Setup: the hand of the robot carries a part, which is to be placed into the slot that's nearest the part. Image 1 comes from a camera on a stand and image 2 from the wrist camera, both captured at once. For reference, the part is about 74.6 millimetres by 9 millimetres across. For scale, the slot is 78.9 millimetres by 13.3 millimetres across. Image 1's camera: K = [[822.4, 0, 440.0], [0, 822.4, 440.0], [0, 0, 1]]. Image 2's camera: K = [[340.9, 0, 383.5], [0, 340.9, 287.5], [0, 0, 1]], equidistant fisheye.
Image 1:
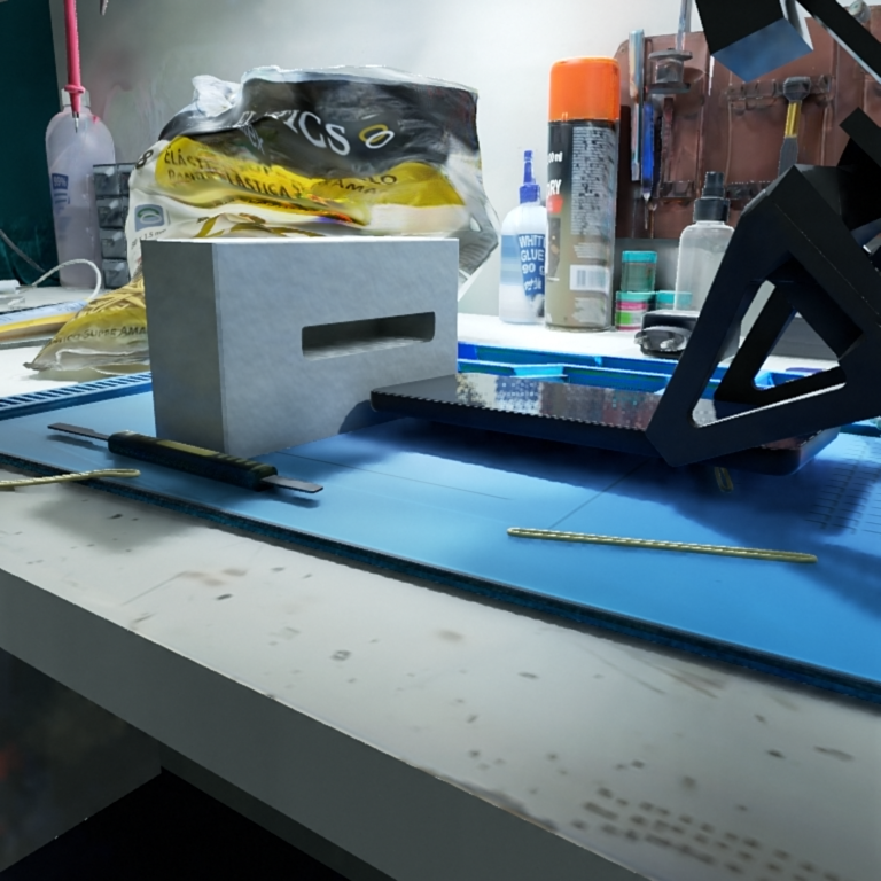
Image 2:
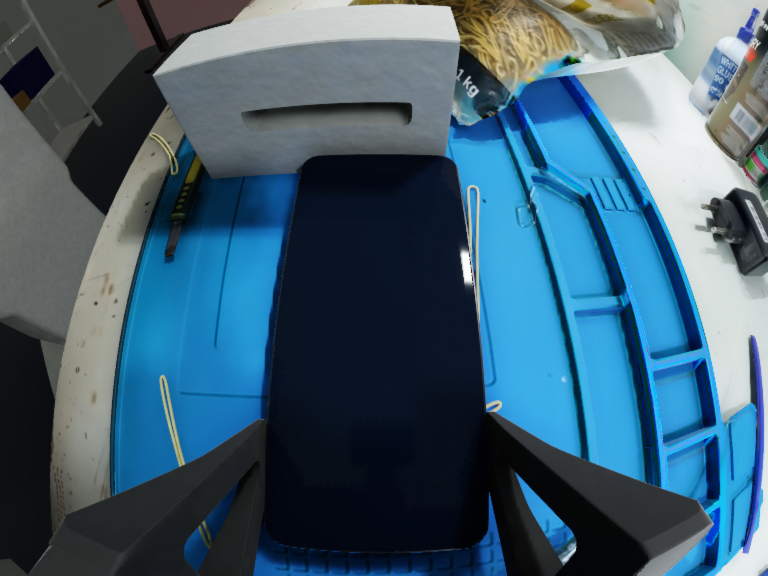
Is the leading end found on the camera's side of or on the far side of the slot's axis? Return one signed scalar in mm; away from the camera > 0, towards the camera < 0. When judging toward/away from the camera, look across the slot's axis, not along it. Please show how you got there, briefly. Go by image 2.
Image 2: leading end at (379, 159), slot at (323, 115)
Image 1: leading end at (417, 389), slot at (374, 334)
Let g be the gap along the axis, d the offset away from image 2's camera, and s the offset to the right in image 2
s ≈ 29.6 mm
In image 2 it looks 13.3 mm out along the axis: 0.63 g + 0.77 d - 0.12 s = 13.3
In image 1 it looks 21.3 mm across the axis (down is positive): 1.0 d + 0.06 s = 21.3
Solving: g = 2.9 mm, d = 19.5 mm
Answer: +19.5
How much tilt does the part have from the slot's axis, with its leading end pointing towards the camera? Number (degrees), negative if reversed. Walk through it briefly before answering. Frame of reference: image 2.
Leading end at (379, 159)
50 mm back along its center line: (378, 244)
If it were straight, that would be at (371, 245)
The difference has a component of 1.6 px towards the camera
At about 1.3 px/mm, that's 1.6 / 1.3 = 1.2 mm
Its back end leans asin(1.2 / 50) = 1° that way, so its leading end points away from the camera
Answer: -1
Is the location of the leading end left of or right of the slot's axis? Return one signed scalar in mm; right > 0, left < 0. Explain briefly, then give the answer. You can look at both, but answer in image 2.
Leading end at (379, 159), slot at (323, 115)
Gap along the axis ≈ 2.6 mm
Pushed straight in, it lands at (379, 155)
Its miss has a component of 62.9 px right
Scale that way ≈ 2.12 px/mm
Offset = 62.9 / 2.12 = 29.7 mm
Answer: +29.7
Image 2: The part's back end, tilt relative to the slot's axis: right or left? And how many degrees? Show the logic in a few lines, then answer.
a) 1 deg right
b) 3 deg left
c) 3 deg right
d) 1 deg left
Leading end at (379, 159)
50 mm back along its center line: (378, 244)
If it were straight, that would be at (371, 245)
The difference has a component of 6.0 px right
At about 2.44 px/mm, that's 6.0 / 2.44 = 2.5 mm
Its back end leans asin(2.5 / 50) = 3° that way, so its leading end points left
Answer: c
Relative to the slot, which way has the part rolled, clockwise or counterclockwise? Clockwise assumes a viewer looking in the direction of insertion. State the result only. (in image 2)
Clockwise
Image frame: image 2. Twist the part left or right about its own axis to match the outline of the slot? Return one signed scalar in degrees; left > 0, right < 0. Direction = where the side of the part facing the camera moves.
+2
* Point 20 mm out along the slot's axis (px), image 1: (411, 339)
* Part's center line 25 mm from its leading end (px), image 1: (464, 395)
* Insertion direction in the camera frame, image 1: [-0.78, -0.17, 0.61]
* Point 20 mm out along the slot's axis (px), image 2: (315, 144)
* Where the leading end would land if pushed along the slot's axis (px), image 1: (413, 388)
